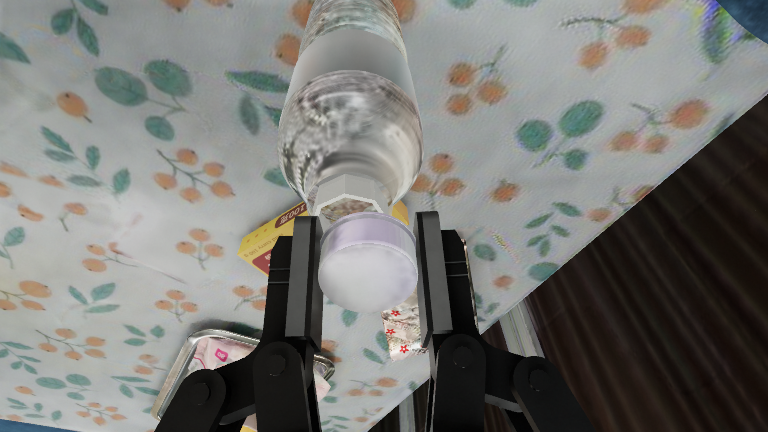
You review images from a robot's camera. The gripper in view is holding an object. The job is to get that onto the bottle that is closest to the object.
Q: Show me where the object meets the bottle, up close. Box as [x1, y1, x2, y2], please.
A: [260, 140, 450, 330]
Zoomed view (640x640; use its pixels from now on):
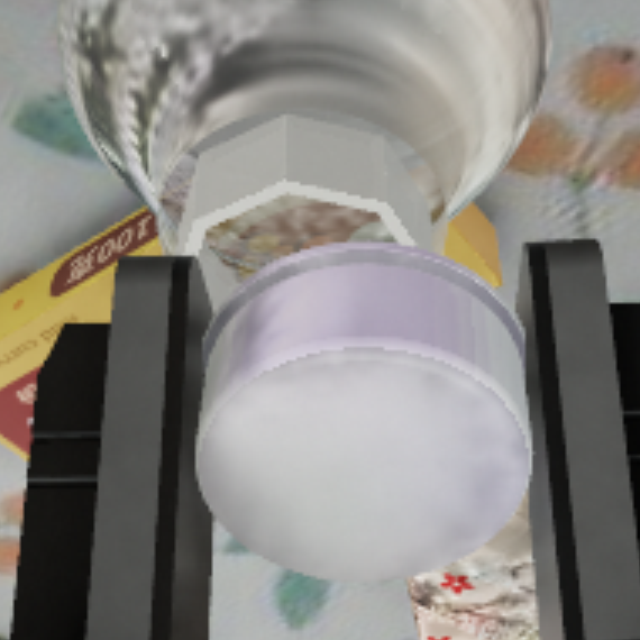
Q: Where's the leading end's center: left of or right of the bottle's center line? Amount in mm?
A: Right, 6.0 mm
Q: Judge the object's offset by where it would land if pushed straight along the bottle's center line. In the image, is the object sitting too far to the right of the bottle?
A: Yes
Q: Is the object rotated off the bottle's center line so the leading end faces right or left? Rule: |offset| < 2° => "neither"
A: neither
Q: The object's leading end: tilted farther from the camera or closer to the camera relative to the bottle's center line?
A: Farther
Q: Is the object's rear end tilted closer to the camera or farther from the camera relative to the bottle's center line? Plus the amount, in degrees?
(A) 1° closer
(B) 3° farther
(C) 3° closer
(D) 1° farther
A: C
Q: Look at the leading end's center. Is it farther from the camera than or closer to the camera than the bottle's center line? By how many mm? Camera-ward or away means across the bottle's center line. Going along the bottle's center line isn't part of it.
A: Farther, 3.4 mm
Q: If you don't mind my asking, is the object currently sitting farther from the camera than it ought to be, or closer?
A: farther
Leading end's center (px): (365, 371)
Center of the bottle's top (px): (302, 285)
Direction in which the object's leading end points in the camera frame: [-0.03, -0.60, 0.80]
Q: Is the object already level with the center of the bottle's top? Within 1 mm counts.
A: No
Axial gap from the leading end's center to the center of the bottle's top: 8.6 mm
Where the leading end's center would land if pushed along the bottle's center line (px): (363, 310)
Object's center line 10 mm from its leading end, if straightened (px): (367, 450)
